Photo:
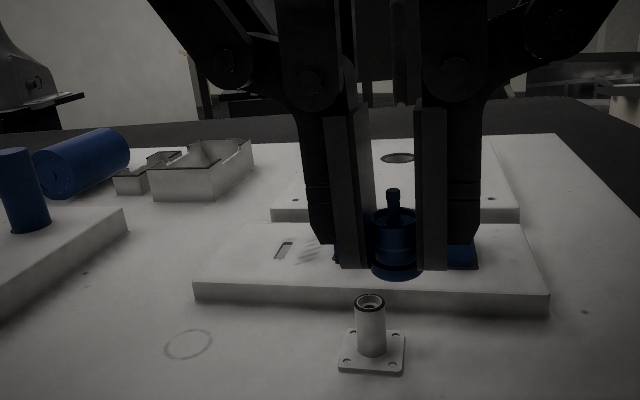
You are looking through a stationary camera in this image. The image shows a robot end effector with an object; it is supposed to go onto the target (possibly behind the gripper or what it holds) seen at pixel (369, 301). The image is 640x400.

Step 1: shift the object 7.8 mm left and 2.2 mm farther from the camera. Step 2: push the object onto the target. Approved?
Yes. It's already straight, so go ahead.
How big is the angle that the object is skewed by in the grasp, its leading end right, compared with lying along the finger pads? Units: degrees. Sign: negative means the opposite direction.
0
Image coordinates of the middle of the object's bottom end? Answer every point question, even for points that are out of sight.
(397, 268)
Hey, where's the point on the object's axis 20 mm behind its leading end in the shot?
(393, 196)
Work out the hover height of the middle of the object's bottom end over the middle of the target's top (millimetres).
11.2 mm
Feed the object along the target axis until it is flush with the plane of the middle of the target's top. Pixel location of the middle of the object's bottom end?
(398, 305)
